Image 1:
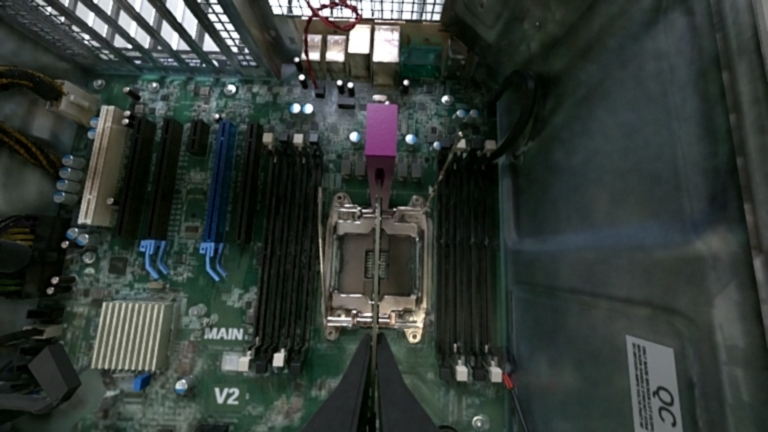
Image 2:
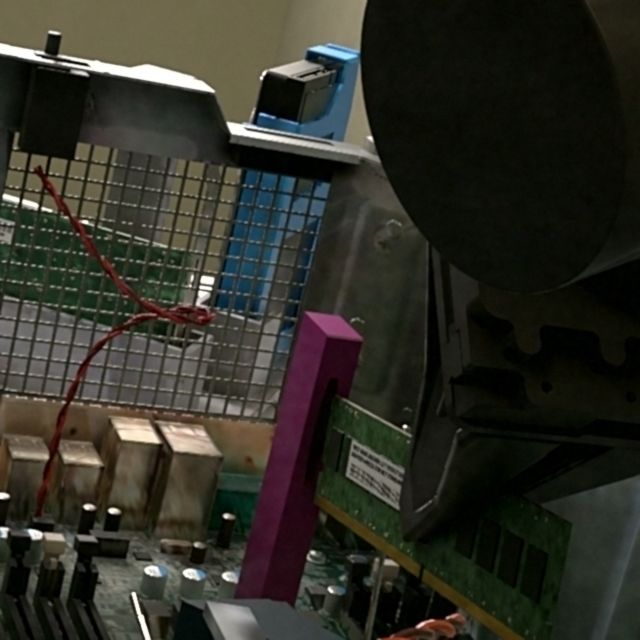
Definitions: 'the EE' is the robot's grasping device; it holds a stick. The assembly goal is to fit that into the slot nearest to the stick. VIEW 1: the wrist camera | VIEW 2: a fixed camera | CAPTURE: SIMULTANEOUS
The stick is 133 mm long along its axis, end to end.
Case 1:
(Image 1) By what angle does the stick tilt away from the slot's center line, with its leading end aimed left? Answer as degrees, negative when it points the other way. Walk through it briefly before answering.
Leading end at (379, 193)
50 mm back along its center line: (375, 307)
If it were straight, that would be at (374, 305)
The difference has a component of 1.0 px right
At about 2.37 px/mm, that's 1.0 / 2.37 = 0.4 mm
Its tail end leans asin(0.4 / 50) = 0° that way
So: 0
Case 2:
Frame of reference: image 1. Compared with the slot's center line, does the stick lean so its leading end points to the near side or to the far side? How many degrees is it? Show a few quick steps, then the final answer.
If it were straight, the stick would be seen about 77° from end-on
It's seen about 67° from end-on
Its tail end leans 77 - 67 = 10° to the near side, so its leading end points to the far side
So: Far side, 10 degrees
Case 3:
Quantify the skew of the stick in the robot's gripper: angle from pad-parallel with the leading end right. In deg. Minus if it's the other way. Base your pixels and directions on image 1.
+1
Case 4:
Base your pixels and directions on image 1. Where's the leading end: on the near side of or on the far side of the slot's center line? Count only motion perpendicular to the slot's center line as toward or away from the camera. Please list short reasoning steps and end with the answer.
Image 1: leading end at (379, 193), slot at (379, 179)
Image 2: leading end at (325, 449), slot at (321, 431)
Let g be the gap along the axis, d the offset away from image 1's camera, and s the offset to the right in image 1
s ≈ 0.0 mm
In image 1 it looks 6.6 mm out along the axis: 0.96 g + 0.28 d = 6.6
In image 2 it looks -2.1 mm across the axis (right is positive): -0.78 d + 0.63 s = -2.1
Solving: g = 6.1 mm, d = 2.7 mm
So: Far side
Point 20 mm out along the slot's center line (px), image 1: (378, 222)
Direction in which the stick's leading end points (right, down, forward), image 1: [0.02, -0.95, 0.32]
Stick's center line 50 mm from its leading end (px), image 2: (397, 494)
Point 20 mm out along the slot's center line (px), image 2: (344, 459)
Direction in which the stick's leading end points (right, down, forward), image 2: [-0.36, -0.16, 0.92]
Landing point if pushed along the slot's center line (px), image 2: (318, 440)
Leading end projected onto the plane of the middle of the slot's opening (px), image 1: (379, 181)
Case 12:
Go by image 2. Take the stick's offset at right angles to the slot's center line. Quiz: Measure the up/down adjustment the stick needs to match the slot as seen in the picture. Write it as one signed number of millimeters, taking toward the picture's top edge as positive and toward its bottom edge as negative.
+2.6 mm
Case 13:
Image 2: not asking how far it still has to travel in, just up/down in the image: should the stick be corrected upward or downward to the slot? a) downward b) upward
b
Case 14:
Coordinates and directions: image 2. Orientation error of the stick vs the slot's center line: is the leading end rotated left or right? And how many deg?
Left, 3 degrees
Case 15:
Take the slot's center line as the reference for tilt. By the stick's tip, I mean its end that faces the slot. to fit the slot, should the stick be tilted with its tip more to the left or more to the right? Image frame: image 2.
right
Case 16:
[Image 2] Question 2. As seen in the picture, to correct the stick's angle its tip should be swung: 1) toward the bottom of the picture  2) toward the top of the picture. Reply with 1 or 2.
2
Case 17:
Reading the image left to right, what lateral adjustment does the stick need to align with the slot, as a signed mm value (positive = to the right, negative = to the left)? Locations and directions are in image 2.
+0.7 mm
